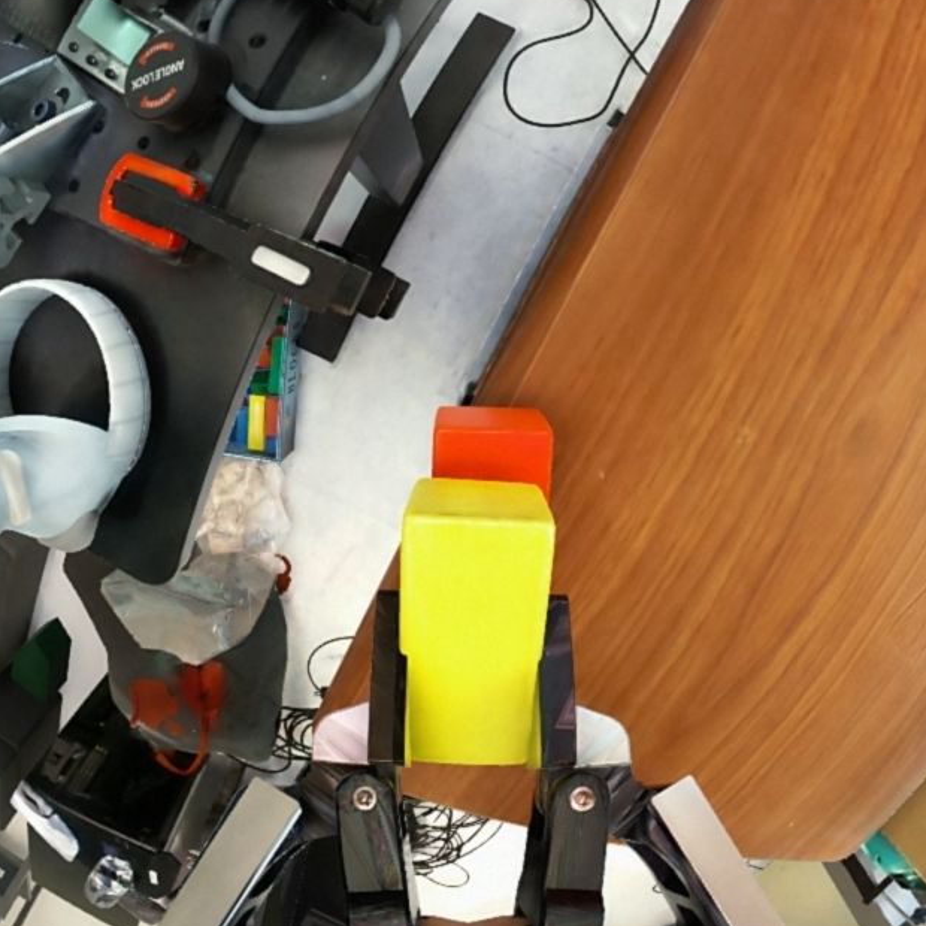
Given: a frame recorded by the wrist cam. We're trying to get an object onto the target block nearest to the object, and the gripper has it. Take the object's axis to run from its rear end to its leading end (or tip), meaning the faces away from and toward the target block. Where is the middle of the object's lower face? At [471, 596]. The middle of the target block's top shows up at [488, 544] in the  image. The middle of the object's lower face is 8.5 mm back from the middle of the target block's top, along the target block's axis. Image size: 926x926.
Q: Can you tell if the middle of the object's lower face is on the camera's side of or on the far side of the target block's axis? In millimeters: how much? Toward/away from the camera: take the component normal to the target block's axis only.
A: 10 mm to the far side
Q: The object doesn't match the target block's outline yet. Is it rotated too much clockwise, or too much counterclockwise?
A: It's rotated too much clockwise.
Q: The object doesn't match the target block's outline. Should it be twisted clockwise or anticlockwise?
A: anticlockwise
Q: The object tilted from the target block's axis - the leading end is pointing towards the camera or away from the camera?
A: Away
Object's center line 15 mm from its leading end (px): [471, 624]
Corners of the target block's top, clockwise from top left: [431, 427], [554, 430], [537, 641], [430, 640]
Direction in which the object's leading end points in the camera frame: [-0.05, -0.16, 0.98]
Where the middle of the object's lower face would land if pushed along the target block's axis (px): [470, 580]
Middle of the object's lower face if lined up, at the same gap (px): [490, 558]
